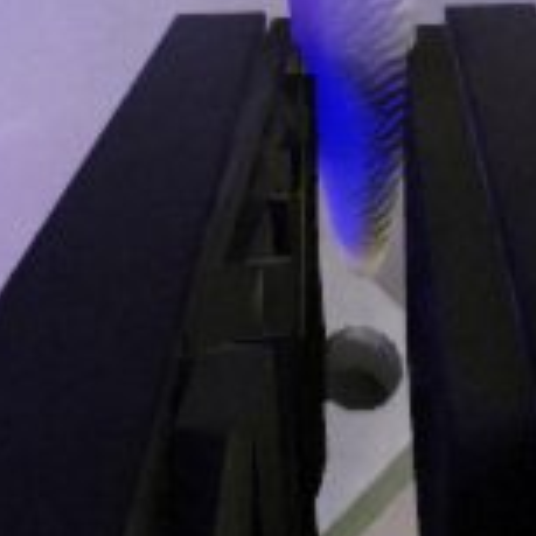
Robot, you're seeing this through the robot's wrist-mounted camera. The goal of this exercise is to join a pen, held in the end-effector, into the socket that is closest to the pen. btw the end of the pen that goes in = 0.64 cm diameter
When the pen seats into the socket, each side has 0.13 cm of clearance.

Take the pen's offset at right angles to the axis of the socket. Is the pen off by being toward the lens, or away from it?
Away from the lens, 5 mm.

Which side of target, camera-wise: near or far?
Far.

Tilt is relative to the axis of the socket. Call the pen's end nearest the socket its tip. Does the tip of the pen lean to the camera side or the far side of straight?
It leans to the camera side, by 3.9°.

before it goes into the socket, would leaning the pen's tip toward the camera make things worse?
yes

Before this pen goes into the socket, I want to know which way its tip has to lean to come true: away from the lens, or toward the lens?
Away from the lens

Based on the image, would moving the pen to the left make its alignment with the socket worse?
Yes

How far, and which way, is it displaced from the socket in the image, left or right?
1 mm left

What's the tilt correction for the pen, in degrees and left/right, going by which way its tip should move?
5.0° left
